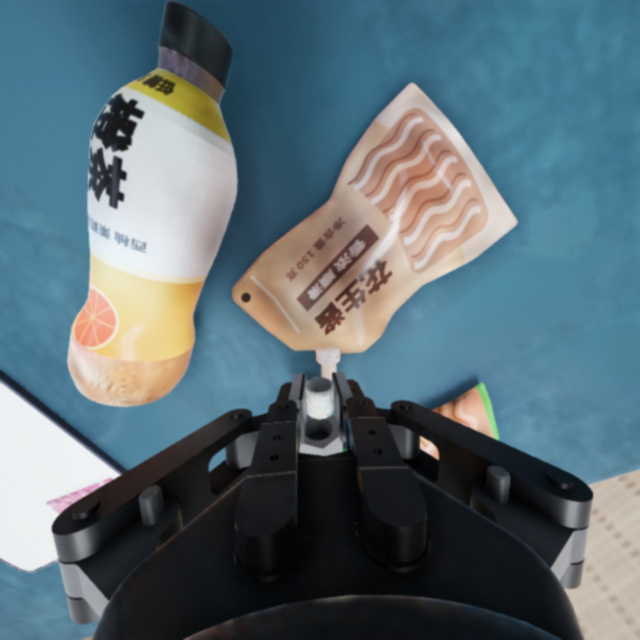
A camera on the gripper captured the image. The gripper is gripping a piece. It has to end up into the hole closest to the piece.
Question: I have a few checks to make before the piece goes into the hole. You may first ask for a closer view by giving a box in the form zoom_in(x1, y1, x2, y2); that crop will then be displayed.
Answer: zoom_in(260, 350, 380, 470)
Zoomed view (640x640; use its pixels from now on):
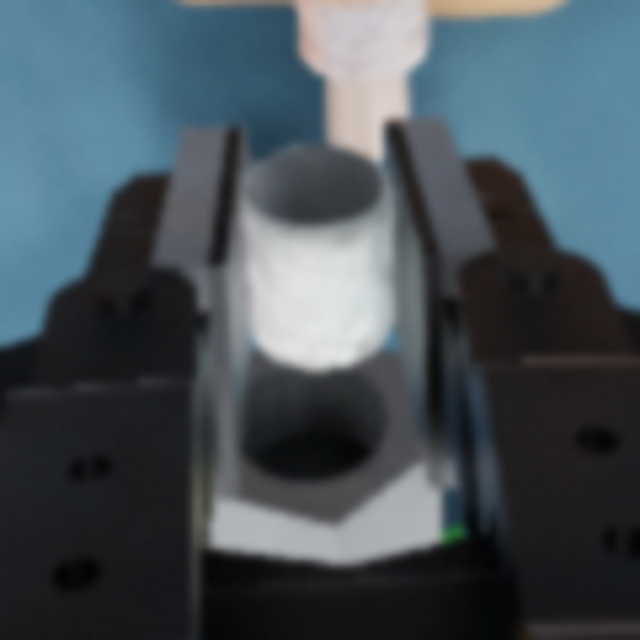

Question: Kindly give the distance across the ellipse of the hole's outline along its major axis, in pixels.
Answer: 156

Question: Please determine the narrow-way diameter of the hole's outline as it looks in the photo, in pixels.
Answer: 119

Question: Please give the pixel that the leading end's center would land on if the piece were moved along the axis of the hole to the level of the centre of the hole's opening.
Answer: [328, 448]

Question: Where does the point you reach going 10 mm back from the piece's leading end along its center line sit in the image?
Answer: [318, 251]

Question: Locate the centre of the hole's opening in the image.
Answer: [309, 418]

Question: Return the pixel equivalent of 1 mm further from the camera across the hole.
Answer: 6.3

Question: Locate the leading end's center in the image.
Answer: [321, 322]

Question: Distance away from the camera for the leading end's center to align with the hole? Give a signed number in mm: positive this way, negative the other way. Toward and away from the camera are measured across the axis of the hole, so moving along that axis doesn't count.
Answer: 5

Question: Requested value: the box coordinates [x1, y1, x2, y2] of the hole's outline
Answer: [232, 362, 387, 481]

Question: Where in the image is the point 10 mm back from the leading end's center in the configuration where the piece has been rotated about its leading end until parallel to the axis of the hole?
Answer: [317, 250]

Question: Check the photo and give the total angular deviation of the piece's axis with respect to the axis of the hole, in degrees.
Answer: 2
